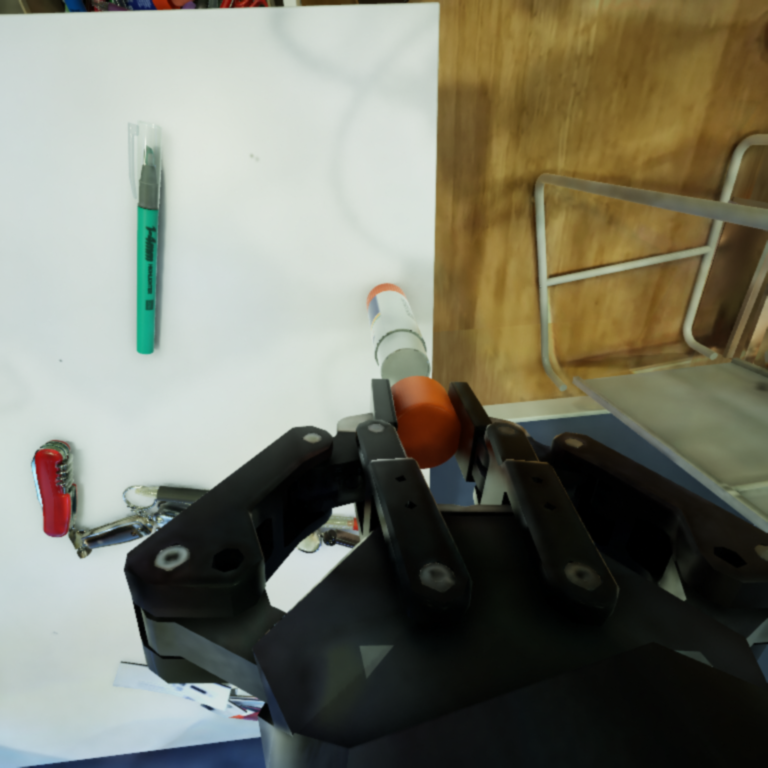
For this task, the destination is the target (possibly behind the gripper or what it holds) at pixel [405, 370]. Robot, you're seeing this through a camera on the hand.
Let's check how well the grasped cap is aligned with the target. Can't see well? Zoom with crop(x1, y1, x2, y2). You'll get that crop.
crop(320, 320, 510, 510)
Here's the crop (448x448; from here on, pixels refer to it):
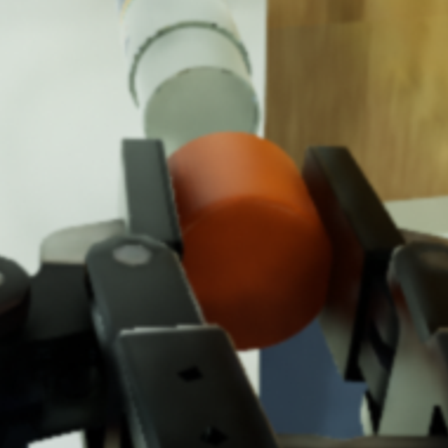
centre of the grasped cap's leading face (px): [226, 204]
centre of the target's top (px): [202, 120]
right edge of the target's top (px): [260, 103]
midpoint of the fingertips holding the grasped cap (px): [227, 196]
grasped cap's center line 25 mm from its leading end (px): [247, 278]
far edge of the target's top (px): [216, 168]
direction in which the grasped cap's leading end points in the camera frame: [-0.06, -0.40, 0.92]
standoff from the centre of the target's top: 31.9 mm
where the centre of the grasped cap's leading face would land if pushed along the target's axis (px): [201, 118]
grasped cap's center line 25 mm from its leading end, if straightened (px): [251, 293]
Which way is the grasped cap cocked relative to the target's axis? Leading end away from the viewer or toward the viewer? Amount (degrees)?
away, 6.8 degrees
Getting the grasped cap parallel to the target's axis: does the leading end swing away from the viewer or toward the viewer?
toward
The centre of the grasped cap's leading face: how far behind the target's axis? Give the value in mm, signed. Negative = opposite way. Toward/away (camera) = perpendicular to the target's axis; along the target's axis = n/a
-0.5
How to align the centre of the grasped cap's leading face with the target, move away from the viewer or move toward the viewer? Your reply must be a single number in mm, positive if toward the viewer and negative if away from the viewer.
-0.5
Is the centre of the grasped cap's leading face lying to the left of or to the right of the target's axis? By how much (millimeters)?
0.0 mm
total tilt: 6.8 degrees
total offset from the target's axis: 0.5 mm
